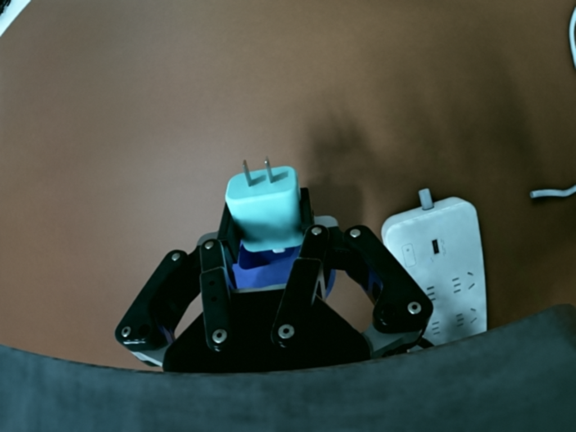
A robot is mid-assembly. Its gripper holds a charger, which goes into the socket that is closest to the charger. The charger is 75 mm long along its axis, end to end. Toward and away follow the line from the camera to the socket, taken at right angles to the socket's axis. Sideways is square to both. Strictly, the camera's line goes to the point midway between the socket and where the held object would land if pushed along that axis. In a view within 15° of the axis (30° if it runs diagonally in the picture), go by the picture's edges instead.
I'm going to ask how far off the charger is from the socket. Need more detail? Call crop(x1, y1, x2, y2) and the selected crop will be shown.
crop(130, 90, 340, 300)
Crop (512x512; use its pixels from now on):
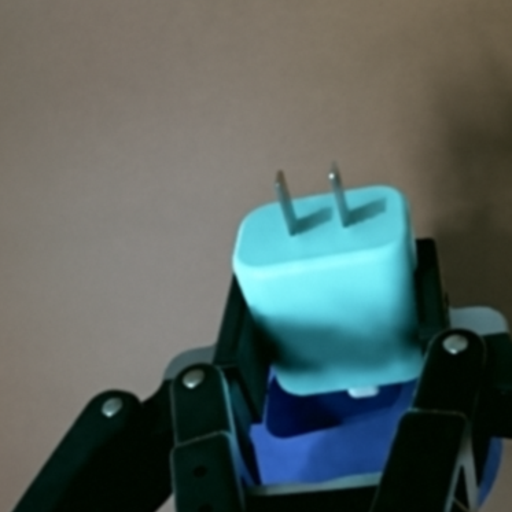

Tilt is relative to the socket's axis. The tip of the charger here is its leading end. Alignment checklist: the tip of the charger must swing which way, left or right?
right

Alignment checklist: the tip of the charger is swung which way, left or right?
left

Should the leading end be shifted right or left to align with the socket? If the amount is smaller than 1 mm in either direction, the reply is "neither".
Left

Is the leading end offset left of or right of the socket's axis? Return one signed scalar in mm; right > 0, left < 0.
+7.9

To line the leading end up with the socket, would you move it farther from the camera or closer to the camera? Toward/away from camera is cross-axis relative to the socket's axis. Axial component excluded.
Farther

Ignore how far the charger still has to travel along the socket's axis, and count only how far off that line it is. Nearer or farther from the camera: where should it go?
farther
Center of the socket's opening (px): x=331, y=387
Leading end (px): x=365, y=391
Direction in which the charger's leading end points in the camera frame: [0.16, 0.74, 0.66]
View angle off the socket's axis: 46 degrees
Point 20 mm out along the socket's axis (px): x=303, y=344
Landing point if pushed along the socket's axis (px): x=367, y=394
